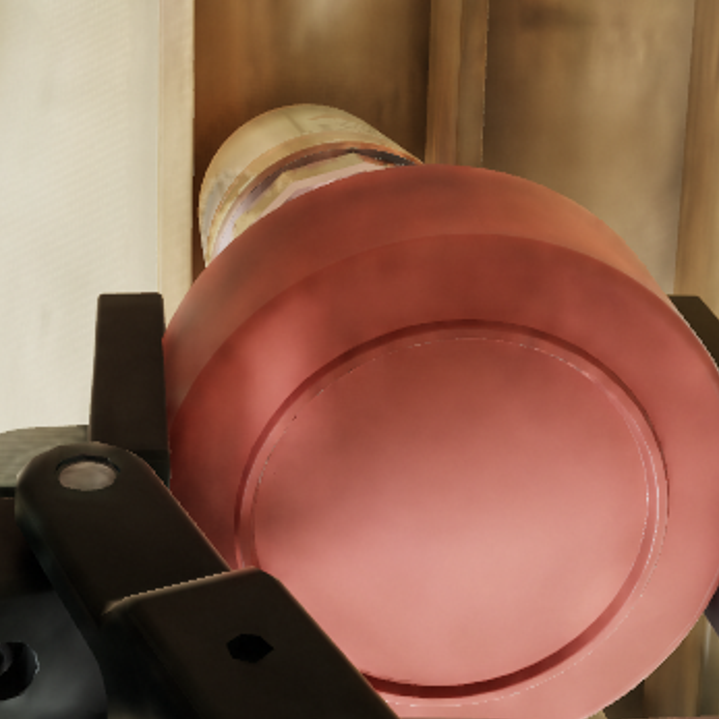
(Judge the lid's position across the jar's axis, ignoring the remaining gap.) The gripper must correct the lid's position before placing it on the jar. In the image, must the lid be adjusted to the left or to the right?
To the right
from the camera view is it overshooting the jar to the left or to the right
to the left
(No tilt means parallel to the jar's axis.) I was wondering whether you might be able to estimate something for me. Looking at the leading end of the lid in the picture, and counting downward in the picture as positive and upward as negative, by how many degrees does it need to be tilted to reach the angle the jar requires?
+10°
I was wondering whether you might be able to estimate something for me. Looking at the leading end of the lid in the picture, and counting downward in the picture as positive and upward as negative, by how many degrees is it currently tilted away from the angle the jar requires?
-10°
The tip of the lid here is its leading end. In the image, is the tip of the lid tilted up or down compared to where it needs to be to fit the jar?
up
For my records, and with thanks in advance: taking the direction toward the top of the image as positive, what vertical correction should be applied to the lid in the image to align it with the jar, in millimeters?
-9 mm
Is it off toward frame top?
Yes
